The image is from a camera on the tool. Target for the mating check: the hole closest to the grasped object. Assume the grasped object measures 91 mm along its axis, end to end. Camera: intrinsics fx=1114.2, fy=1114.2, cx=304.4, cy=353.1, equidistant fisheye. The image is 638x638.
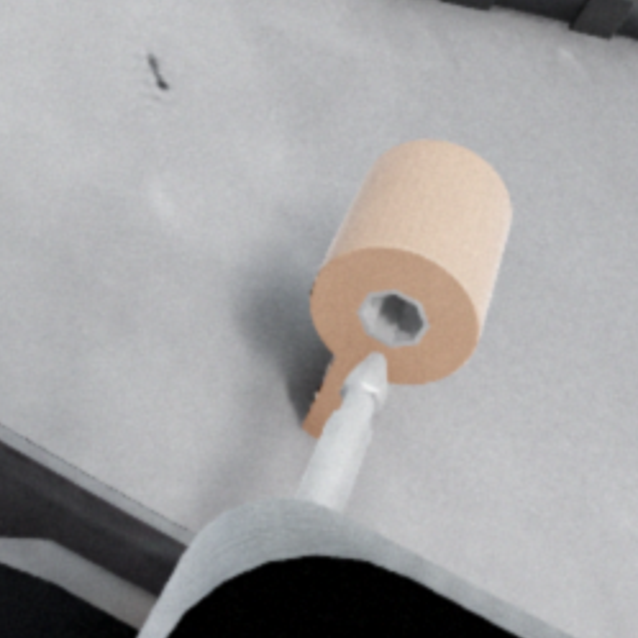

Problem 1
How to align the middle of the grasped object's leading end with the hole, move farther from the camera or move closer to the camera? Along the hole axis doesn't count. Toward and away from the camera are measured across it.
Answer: farther
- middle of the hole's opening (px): x=393, y=319
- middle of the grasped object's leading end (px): x=377, y=357
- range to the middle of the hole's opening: 20.2 cm
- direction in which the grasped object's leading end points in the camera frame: [0.30, -0.62, 0.72]
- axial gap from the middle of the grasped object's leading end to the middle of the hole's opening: 13.9 mm
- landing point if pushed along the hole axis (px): x=396, y=308
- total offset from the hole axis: 2.5 mm
